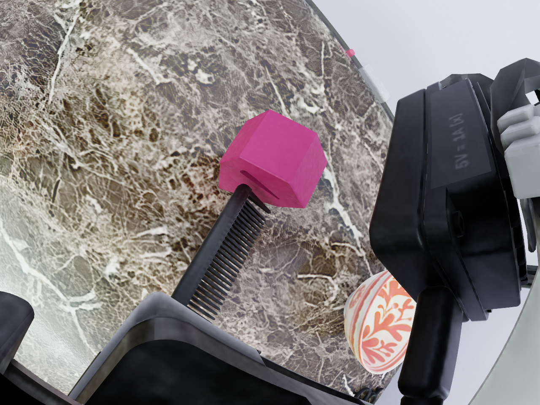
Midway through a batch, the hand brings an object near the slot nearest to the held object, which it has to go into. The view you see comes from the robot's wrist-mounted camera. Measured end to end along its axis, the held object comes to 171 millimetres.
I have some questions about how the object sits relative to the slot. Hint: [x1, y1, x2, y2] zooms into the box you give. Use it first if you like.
[160, 120, 380, 340]
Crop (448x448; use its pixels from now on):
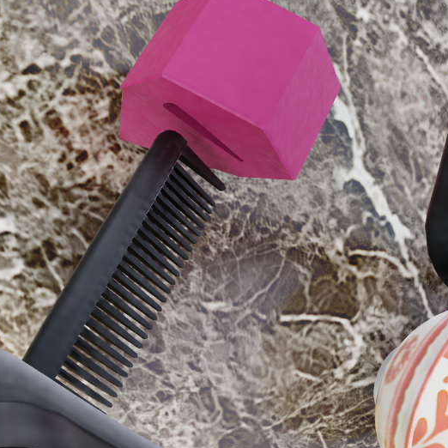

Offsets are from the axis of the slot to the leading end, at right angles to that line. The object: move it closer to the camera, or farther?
Closer

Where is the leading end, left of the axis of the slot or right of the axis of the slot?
right

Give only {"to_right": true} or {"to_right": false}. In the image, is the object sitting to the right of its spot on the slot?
{"to_right": true}

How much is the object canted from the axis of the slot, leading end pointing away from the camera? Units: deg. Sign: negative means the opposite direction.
23

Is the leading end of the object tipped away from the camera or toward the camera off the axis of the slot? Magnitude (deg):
23 degrees away

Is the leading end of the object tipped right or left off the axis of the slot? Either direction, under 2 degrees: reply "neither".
neither

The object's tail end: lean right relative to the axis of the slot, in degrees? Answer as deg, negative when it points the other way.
1

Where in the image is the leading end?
(196, 157)

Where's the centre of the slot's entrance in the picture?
(205, 133)

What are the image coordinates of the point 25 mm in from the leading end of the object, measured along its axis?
(159, 227)

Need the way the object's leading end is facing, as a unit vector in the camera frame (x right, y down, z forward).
[0.35, -0.71, 0.62]

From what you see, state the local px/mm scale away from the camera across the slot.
1.1

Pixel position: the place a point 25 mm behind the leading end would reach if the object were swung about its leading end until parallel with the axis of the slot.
(152, 236)

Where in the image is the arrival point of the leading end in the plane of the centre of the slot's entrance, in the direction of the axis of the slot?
(208, 136)
